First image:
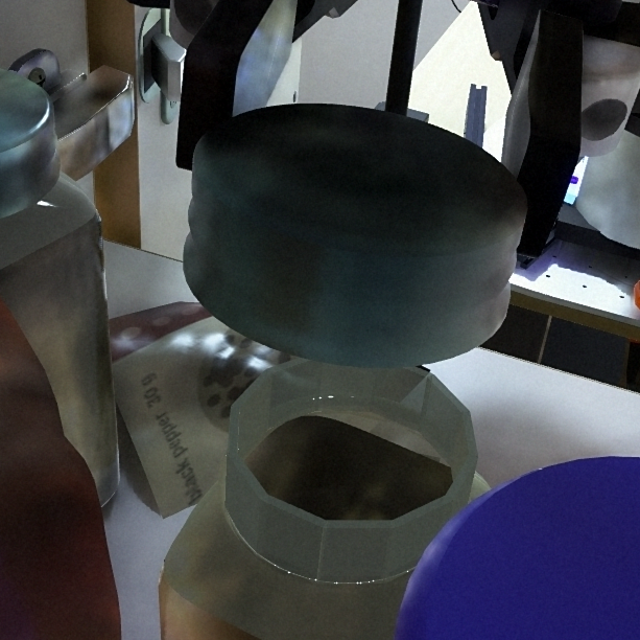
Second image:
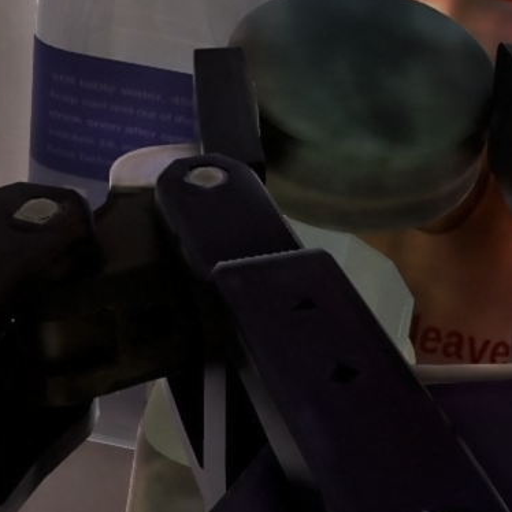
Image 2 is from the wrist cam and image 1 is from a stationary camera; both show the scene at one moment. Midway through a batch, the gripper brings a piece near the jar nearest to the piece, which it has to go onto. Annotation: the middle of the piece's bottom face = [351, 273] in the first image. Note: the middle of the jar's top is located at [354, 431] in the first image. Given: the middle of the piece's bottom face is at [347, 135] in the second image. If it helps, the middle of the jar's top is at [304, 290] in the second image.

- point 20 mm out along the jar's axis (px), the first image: [368, 331]
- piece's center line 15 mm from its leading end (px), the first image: [367, 174]
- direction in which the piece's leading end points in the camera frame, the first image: [-0.20, 0.87, 0.44]
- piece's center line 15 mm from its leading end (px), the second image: [359, 64]
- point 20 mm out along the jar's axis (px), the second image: [320, 201]
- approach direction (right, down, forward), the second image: [-0.10, 0.88, 0.46]
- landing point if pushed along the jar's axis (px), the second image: [320, 280]
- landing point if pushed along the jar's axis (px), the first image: [331, 440]
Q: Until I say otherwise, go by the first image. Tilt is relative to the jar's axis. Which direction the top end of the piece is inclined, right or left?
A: It is inclined to the right.
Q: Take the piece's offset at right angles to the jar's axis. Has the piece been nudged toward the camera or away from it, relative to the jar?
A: Toward it
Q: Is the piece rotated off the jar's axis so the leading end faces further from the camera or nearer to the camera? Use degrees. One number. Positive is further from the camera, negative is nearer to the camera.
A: -6
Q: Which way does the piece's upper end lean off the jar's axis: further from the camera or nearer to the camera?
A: further
